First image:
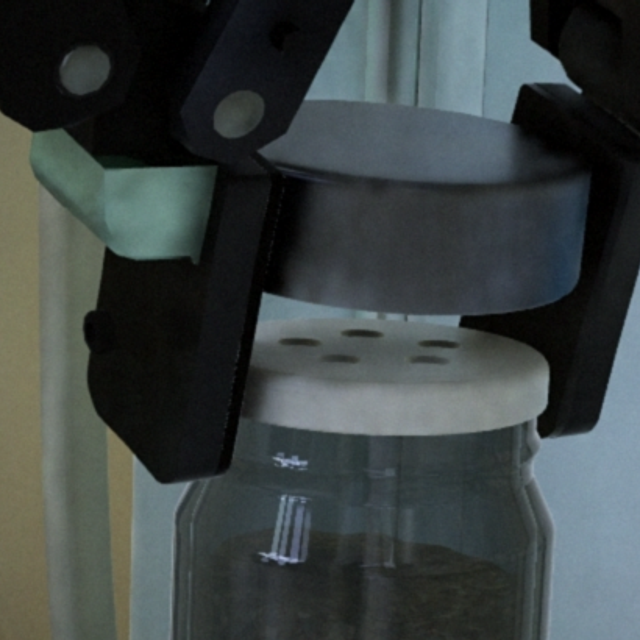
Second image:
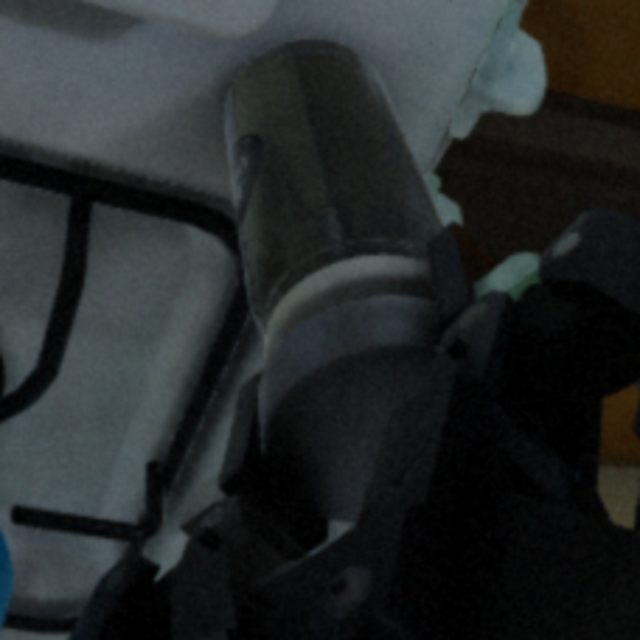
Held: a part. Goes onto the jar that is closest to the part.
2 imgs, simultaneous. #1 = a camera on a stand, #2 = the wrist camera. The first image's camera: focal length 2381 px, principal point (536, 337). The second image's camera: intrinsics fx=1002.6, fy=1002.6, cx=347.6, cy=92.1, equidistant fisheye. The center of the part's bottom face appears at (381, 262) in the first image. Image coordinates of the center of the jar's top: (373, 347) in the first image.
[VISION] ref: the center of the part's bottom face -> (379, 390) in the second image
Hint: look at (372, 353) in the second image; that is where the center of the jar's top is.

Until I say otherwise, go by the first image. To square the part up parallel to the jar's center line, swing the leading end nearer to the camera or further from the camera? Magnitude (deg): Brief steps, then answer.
Leading end at (381, 262)
10 mm back along its center line: (390, 174)
If it were straight, that would be at (385, 172)
The difference has a component of 1.0 px nearer to the camera
At about 1.1 px/mm, that's 1.0 / 1.1 = 0.9 mm
Its back end leans asin(0.9 / 10) = 5° that way, so its leading end points further from the camera
Answer: Nearer, 5°

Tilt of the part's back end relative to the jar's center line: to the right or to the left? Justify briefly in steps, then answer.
Leading end at (381, 262)
10 mm back along its center line: (390, 174)
If it were straight, that would be at (385, 172)
The difference has a component of 4.6 px to the right
At about 9.16 px/mm, that's 4.6 / 9.16 = 0.5 mm
Its back end leans asin(0.5 / 10) = 3° that way, so its leading end points to the left
Answer: Right
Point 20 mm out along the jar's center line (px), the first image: (380, 168)
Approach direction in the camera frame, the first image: [-0.05, 0.98, 0.18]
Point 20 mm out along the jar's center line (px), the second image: (394, 431)
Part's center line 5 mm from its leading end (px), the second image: (383, 408)
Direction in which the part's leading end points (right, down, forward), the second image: [-0.11, -0.41, 0.91]
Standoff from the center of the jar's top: 9.5 mm
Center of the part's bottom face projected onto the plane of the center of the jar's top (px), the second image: (369, 354)
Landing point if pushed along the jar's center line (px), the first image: (378, 347)

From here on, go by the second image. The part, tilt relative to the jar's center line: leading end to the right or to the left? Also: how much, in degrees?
Right, 3°
